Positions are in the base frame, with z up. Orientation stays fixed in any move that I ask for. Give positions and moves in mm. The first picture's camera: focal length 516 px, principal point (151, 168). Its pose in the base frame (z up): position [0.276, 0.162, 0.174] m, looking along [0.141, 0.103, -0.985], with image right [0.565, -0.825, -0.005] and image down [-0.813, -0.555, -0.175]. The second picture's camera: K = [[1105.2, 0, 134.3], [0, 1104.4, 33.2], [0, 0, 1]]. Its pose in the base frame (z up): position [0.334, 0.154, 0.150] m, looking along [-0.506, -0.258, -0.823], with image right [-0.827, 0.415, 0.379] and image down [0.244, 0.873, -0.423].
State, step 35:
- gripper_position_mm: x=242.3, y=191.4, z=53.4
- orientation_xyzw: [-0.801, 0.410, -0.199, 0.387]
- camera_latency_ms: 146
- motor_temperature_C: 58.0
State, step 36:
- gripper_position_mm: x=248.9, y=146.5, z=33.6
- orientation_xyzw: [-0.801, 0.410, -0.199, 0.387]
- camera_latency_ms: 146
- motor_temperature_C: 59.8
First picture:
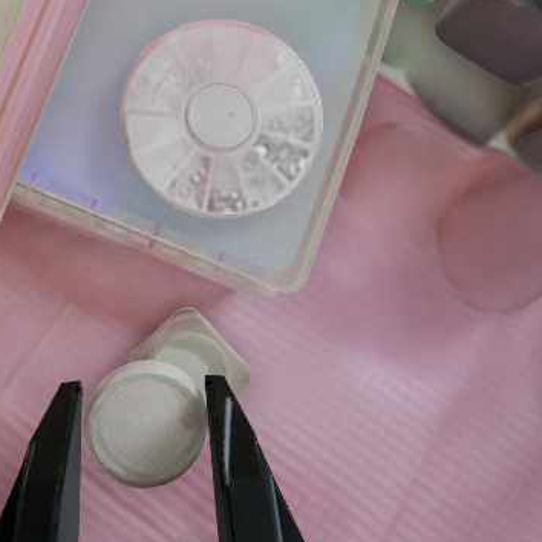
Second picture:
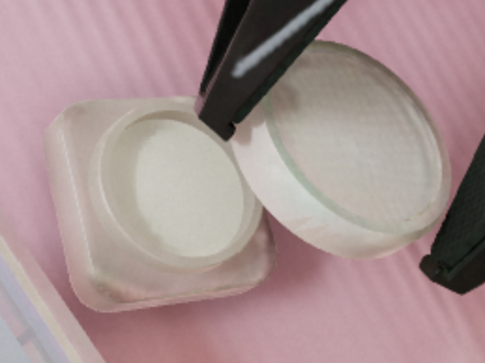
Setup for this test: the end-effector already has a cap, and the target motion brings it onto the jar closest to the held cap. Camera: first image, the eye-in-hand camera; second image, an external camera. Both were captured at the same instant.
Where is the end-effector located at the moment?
x=248.9, y=146.5, z=33.6
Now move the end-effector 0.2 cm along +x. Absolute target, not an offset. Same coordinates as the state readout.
x=250.9, y=146.5, z=33.6
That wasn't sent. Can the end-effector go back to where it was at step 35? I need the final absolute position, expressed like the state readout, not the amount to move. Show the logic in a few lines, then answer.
Now at x=248.9, y=146.5, z=33.6
Move by x=-6.6, y=44.9, z=19.8
x: 248.9 - 6.6 = 242.3
y: 146.5 + 44.9 = 191.4
z: 33.6 + 19.8 = 53.4
=> x=242.3, y=191.4, z=53.4
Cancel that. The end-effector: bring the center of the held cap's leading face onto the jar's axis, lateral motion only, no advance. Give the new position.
x=260.5, y=140.3, z=33.6
